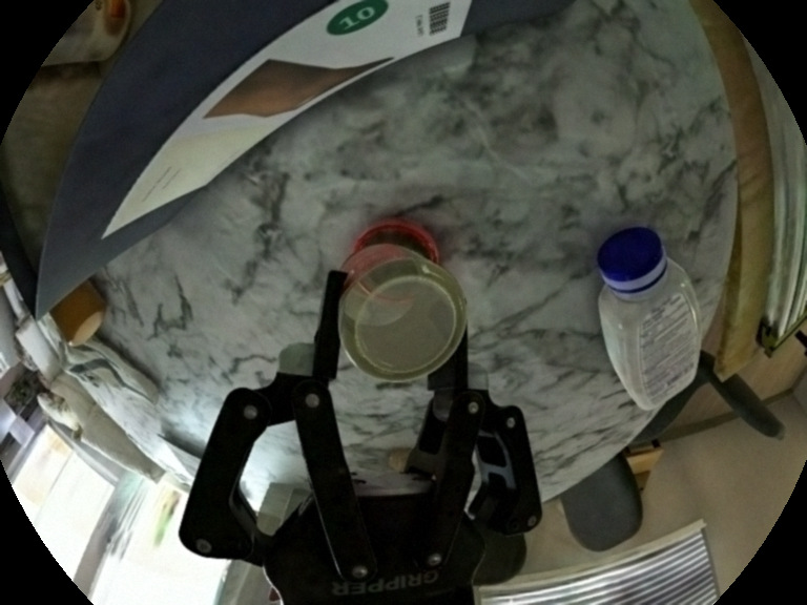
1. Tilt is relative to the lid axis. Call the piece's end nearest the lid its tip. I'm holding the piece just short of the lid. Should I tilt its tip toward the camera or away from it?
Toward the camera.
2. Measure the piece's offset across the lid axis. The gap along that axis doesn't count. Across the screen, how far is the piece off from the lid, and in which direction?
4.2 mm to the left
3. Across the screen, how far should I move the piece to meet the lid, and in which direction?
4.2 mm to the right
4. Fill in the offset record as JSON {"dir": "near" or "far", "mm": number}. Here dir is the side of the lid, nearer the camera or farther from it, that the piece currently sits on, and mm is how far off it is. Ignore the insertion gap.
{"dir": "far", "mm": 5.3}
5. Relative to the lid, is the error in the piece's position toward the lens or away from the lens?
Away from the lens
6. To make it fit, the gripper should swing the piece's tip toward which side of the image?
Right
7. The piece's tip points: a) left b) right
a
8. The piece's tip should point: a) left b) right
b
